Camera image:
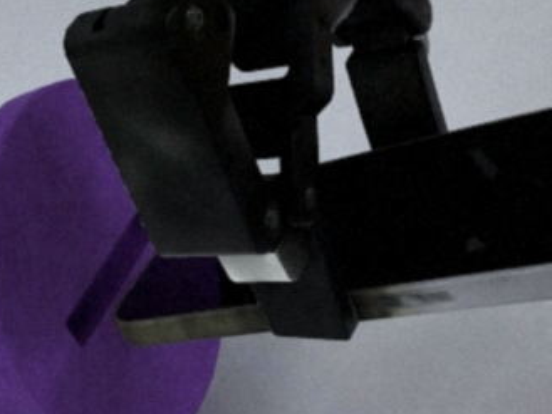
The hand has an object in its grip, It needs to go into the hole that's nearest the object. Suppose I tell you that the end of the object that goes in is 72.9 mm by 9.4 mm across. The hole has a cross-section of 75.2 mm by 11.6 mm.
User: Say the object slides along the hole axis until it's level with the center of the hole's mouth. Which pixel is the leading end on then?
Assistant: (105, 276)
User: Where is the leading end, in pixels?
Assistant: (158, 267)
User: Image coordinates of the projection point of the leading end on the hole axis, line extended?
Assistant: (171, 254)
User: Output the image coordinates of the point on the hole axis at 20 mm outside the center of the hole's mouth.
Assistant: (166, 255)
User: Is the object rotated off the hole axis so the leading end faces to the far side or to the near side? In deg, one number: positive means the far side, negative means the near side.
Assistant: 5
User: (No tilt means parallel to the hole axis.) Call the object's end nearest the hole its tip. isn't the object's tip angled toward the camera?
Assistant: no
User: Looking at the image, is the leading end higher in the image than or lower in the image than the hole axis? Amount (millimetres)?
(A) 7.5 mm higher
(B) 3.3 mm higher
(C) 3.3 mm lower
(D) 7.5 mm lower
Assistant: C
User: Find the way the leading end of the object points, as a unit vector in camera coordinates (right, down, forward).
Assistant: [-0.67, 0.15, 0.73]
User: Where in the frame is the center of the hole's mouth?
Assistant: (119, 264)
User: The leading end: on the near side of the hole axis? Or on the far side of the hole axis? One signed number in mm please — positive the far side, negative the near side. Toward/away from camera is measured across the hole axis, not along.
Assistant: -8.9
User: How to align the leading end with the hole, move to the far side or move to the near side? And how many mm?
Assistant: far side, 8.9 mm
